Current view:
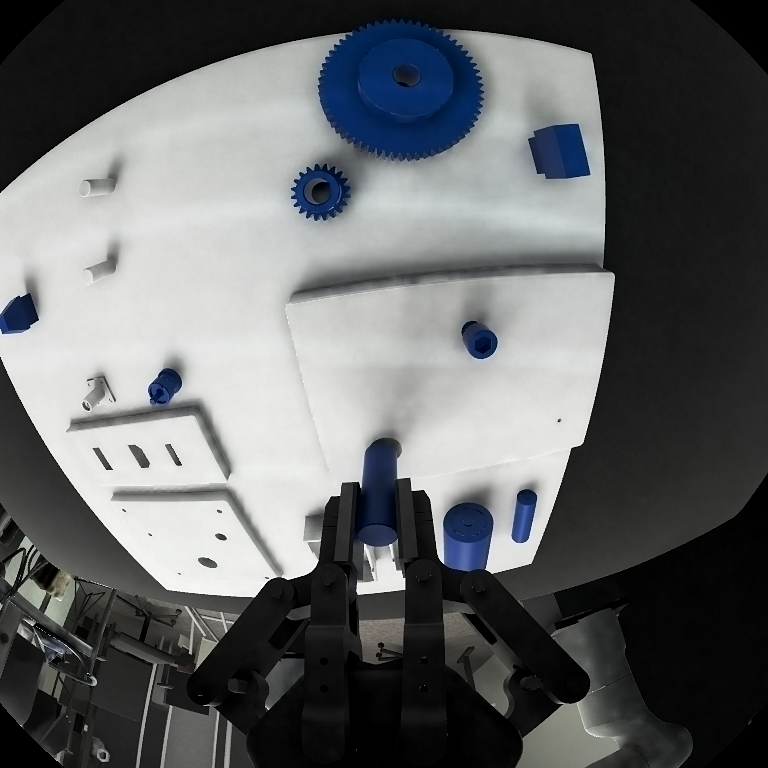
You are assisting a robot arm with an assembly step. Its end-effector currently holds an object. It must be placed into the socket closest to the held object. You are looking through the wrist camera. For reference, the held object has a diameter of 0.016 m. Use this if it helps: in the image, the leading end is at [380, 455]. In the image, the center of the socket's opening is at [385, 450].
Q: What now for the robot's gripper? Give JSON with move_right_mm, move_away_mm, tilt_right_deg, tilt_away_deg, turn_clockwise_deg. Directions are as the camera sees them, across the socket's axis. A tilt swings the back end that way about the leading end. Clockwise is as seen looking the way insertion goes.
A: {"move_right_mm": 2.6, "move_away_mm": 0.9, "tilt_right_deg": 5, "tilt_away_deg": 2, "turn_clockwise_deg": 0}
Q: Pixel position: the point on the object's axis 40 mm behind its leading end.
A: [378, 518]
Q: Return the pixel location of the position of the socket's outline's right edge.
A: [402, 448]
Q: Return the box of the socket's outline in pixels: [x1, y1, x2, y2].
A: [368, 437, 402, 462]
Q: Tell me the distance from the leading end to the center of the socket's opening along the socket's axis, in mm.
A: 3.9 mm
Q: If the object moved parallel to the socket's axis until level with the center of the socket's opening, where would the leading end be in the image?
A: [380, 450]
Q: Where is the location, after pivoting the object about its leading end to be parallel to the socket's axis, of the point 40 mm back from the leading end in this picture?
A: [387, 519]
